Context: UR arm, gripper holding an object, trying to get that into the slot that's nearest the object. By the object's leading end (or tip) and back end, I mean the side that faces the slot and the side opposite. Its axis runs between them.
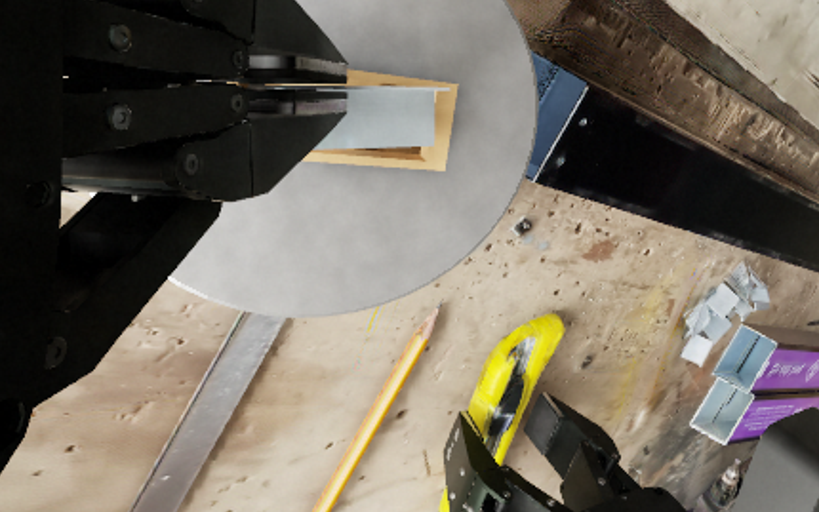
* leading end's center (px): (347, 117)
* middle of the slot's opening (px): (339, 116)
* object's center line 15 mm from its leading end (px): (355, 119)
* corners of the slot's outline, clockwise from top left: (240, 64), (437, 90), (426, 161), (229, 146)
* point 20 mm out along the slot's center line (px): (346, 127)
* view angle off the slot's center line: 10°

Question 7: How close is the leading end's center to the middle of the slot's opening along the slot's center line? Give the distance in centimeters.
Hard to tell from nearly end-on: probably 0.00 to 2.10 cm. A look from the side would help.
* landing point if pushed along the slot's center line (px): (344, 111)

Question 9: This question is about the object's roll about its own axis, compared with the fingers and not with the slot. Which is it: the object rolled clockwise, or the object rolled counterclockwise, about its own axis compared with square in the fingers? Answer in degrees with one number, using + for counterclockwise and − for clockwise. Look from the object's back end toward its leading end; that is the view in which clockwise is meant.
+1

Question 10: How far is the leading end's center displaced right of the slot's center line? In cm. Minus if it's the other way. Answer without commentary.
+0.12

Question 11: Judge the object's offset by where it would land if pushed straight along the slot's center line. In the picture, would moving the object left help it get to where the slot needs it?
Yes

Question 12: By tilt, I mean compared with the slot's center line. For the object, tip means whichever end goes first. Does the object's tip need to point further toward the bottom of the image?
No

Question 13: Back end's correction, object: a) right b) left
b

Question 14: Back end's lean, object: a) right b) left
a

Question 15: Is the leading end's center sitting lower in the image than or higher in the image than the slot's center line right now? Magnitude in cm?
higher, 0.12 cm

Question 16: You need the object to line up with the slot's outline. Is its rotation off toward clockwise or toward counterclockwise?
It's off toward counterclockwise.

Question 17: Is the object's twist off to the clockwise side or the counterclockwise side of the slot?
counterclockwise
